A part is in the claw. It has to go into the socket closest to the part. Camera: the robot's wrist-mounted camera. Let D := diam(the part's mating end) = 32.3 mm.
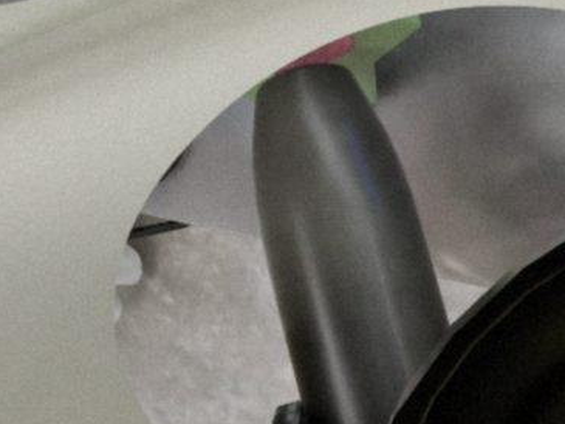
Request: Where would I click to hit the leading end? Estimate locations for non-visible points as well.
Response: (302, 80)
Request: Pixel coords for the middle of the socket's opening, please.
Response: (287, 51)
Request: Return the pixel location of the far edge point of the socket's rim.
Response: (290, 70)
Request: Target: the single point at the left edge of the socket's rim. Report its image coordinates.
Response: (223, 61)
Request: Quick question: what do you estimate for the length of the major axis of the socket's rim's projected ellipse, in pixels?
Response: 127
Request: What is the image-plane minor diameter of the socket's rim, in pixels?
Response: 41
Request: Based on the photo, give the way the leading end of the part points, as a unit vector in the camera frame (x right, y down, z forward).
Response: [-0.26, -0.95, 0.19]
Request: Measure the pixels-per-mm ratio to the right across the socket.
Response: 3.9
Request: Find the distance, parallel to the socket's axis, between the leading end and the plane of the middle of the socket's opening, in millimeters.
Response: 7.6 mm
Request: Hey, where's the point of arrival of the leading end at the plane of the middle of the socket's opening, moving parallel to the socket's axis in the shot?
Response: (298, 52)
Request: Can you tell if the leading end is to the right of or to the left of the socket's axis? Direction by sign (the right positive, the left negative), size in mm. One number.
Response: 2.7
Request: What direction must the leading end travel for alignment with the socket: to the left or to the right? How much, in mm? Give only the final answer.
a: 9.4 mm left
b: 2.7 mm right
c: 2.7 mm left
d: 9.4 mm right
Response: c
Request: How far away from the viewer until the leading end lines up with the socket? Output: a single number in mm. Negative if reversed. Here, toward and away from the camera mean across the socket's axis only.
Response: -1.9
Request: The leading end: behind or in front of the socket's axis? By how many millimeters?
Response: 1.9 mm behind
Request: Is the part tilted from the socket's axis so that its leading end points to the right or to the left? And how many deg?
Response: 5° left
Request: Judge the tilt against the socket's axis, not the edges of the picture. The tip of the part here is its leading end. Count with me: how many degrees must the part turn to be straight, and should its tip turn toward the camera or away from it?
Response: 4 degrees, toward the camera.
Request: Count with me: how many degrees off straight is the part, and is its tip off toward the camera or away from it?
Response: 4 degrees, away from the camera.
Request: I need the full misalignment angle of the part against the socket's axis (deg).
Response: 7
